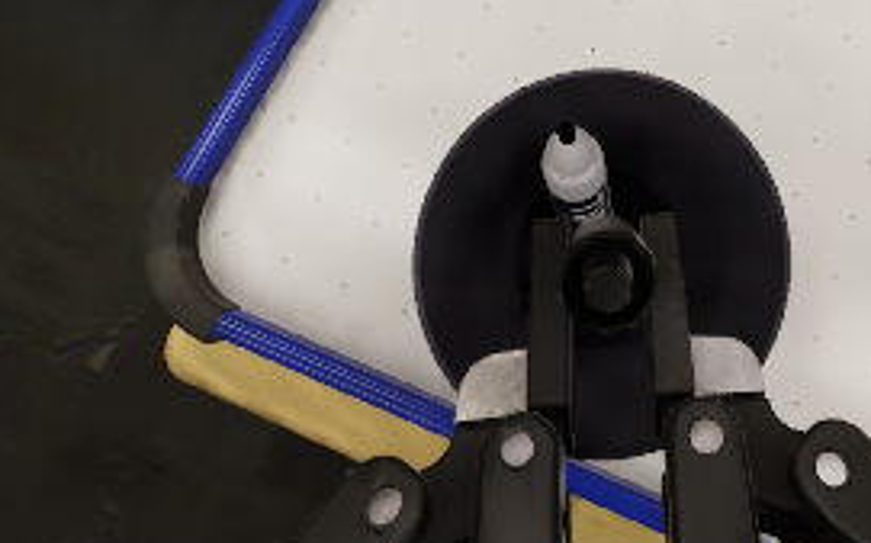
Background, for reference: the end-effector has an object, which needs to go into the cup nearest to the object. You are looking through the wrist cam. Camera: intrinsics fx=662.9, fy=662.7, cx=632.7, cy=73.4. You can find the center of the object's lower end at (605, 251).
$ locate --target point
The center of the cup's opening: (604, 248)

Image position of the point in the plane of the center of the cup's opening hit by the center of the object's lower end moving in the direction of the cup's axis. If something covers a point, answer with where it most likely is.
(604, 252)
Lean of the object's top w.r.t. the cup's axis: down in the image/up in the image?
down
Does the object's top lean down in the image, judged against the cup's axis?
yes
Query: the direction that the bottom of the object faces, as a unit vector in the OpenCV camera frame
[-0.06, 0.03, 1.00]
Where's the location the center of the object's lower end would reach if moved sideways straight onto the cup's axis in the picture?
(605, 247)
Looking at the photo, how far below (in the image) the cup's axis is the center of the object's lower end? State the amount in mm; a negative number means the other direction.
+0.8
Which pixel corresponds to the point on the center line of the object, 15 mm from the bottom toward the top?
(606, 269)
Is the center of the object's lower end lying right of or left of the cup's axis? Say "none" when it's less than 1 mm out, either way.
none
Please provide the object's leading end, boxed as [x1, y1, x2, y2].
[568, 214, 642, 288]
